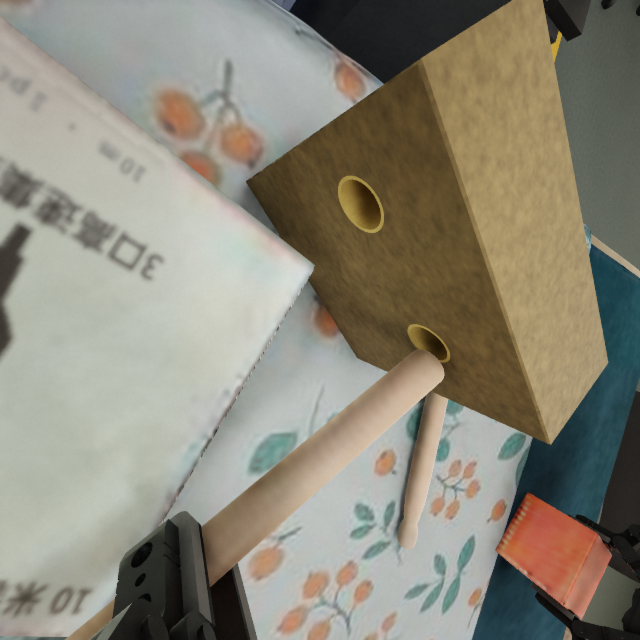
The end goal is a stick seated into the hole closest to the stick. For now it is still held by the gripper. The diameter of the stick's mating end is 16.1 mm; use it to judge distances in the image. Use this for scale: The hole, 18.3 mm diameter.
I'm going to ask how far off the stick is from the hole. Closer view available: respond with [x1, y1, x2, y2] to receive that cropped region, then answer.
[280, 290, 480, 490]
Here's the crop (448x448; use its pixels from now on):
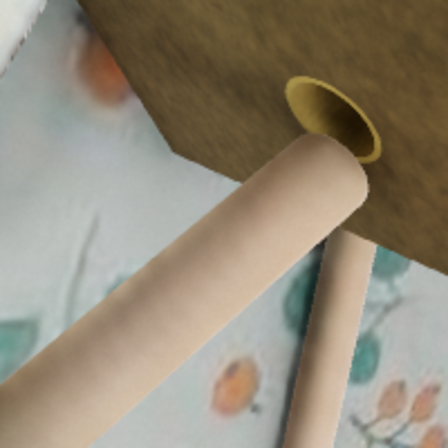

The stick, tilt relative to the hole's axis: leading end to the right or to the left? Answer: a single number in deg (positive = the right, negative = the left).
+6

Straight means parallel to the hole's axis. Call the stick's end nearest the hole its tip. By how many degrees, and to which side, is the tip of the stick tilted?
6° to the right

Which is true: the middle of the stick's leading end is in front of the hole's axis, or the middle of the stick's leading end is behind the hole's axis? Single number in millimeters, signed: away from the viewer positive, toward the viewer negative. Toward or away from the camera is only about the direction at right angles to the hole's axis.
+4

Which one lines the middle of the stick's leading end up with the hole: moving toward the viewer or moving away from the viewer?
toward

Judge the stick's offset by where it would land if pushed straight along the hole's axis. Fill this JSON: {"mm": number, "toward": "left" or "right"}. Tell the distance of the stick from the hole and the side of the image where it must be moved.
{"mm": 6, "toward": "left"}
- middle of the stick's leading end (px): (344, 157)
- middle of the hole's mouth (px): (331, 120)
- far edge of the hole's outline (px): (317, 136)
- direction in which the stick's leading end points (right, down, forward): [0.78, -0.56, 0.27]
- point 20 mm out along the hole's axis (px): (260, 193)
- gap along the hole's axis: 2 mm
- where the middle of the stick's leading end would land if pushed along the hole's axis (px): (351, 150)
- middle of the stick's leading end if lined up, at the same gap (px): (324, 127)
